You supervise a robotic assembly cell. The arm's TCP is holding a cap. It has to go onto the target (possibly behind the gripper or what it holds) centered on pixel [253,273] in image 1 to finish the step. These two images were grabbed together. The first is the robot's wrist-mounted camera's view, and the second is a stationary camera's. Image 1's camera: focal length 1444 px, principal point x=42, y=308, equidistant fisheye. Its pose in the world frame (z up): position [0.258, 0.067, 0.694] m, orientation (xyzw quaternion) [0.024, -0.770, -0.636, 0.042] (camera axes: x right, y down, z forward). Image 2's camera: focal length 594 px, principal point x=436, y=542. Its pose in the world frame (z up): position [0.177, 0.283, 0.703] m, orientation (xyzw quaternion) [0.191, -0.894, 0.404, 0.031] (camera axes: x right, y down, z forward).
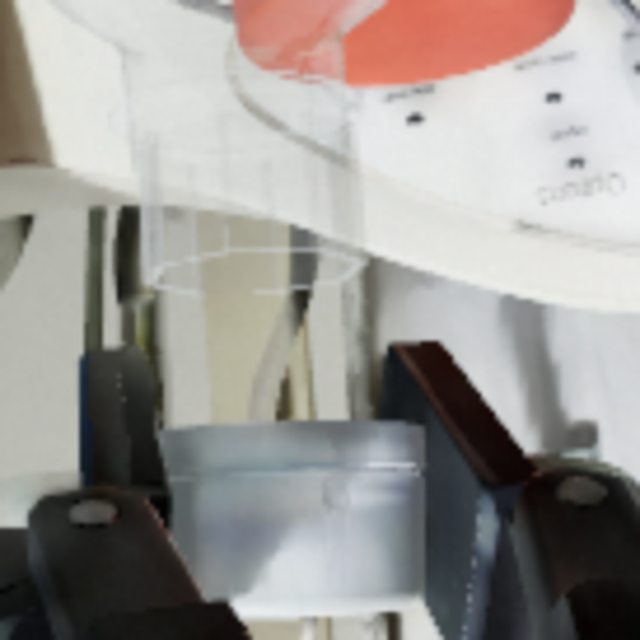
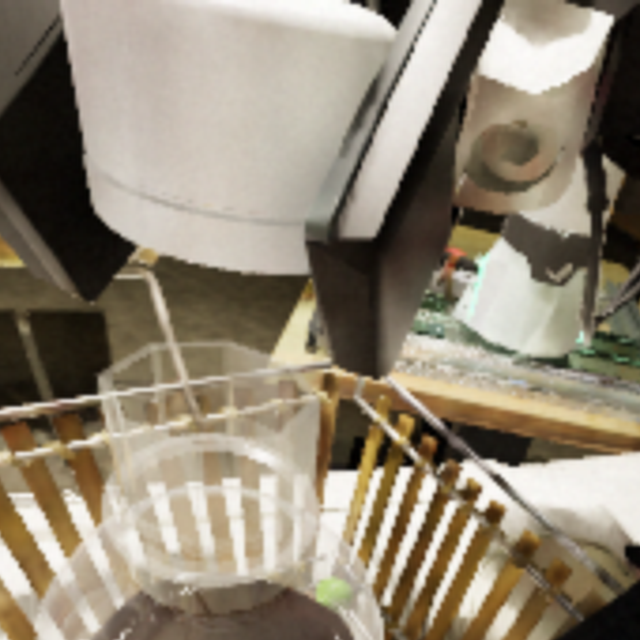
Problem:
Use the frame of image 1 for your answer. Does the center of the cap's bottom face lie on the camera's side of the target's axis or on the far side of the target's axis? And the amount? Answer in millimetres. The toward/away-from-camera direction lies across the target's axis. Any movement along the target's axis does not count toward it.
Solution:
6.5 mm to the camera's side
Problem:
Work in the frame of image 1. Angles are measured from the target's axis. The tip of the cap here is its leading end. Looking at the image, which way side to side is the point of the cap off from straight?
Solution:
Right
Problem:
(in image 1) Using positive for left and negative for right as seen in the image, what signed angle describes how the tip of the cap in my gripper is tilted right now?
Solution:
-2°
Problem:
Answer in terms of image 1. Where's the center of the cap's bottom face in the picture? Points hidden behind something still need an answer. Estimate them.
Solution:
x=282, y=432
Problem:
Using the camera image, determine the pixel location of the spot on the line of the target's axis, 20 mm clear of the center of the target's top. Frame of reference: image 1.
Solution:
x=263, y=446
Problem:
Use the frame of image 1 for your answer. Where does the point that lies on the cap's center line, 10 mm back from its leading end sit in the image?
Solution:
x=284, y=524
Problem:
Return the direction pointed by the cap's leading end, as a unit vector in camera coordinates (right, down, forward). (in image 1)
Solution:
[-0.01, -0.99, 0.17]
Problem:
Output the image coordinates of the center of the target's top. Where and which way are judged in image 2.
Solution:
x=212, y=389
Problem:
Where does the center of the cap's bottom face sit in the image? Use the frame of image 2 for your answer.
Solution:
x=245, y=216
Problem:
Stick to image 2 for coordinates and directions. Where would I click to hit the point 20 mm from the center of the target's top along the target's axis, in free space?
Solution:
x=204, y=218
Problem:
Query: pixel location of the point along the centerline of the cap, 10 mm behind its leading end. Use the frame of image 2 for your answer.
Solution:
x=241, y=109
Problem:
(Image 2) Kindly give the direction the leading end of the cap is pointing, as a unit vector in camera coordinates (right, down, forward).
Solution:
[-0.18, 0.70, 0.69]
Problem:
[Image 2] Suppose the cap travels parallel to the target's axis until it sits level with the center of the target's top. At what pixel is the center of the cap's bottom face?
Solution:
x=246, y=369
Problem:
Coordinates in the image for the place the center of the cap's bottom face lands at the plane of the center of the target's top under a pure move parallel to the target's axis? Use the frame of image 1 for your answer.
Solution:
x=271, y=260
